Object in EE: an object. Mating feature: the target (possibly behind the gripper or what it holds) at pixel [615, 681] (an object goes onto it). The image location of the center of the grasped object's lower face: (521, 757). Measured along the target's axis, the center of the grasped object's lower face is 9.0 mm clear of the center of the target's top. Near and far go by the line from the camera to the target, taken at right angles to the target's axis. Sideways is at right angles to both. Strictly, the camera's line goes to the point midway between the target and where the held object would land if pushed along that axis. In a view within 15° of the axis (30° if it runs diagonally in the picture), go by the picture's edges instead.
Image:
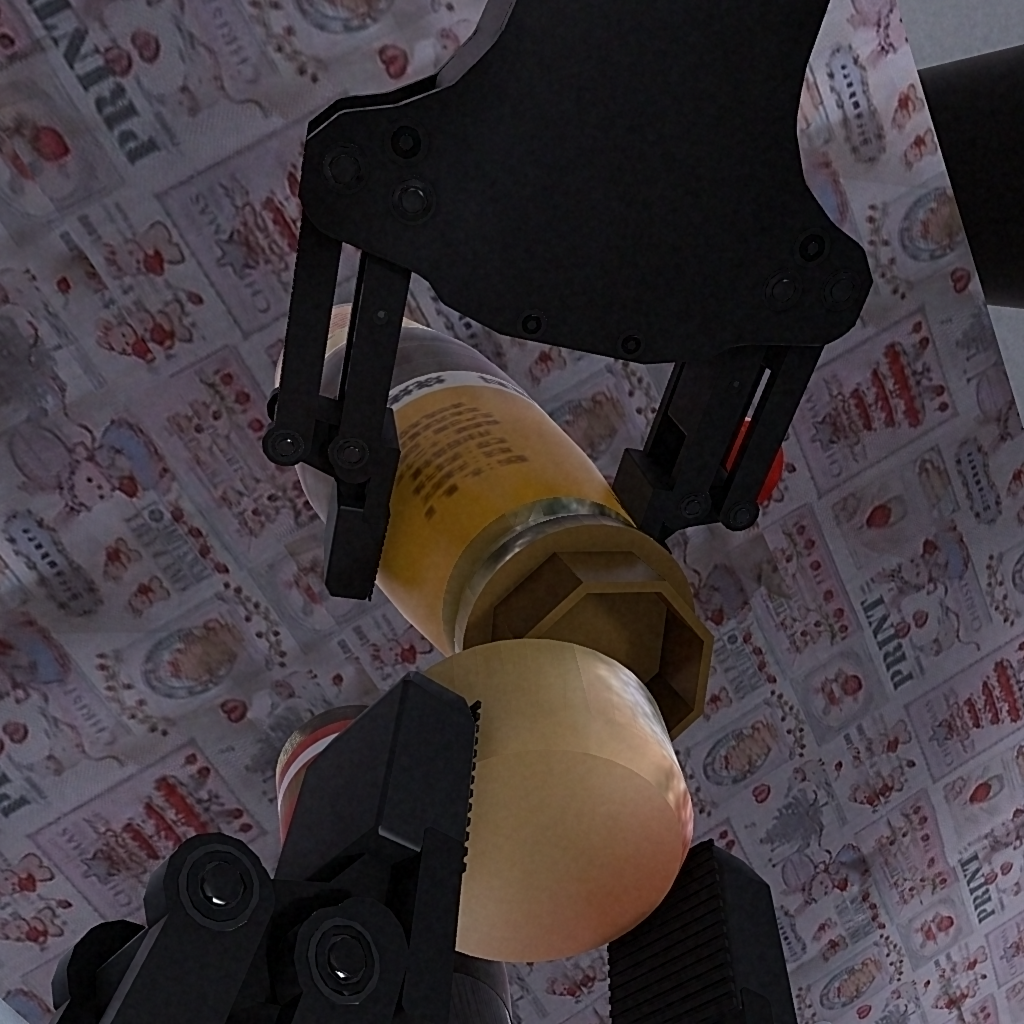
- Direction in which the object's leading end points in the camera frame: [-0.09, -0.46, 0.88]
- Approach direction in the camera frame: [-0.24, -0.28, 0.93]
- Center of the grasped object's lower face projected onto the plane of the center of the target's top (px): (503, 719)
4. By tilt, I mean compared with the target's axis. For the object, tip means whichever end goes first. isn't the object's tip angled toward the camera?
yes
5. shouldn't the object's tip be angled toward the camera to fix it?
no
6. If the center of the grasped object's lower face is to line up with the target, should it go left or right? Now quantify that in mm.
Right, 14.6 mm
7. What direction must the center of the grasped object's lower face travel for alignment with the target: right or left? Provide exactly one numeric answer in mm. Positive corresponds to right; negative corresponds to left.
14.6
